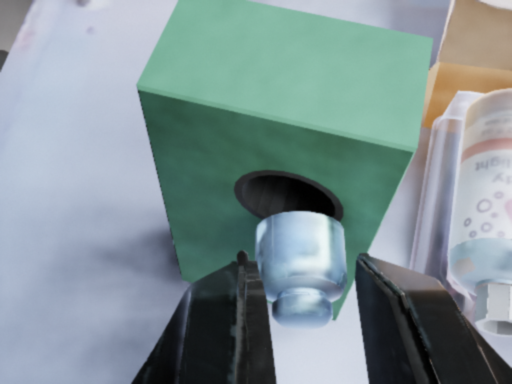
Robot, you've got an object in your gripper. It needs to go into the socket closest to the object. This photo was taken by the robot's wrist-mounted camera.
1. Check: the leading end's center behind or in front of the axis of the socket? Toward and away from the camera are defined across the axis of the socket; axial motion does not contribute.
Behind
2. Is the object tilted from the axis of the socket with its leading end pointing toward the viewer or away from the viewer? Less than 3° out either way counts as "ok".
ok
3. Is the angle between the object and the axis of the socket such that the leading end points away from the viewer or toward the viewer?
Away
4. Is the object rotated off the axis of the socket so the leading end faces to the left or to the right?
Left
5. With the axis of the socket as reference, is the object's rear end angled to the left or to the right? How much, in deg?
14° right
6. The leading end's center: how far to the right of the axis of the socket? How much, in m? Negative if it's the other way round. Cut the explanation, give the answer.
0.0037
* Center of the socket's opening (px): [287, 202]
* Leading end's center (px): [299, 231]
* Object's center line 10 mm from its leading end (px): [301, 278]
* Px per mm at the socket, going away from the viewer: 2.5
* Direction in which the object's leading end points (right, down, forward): [0.01, -0.85, 0.53]
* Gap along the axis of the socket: 0.0042 m
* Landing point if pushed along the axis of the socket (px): [304, 213]
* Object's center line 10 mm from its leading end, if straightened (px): [287, 277]
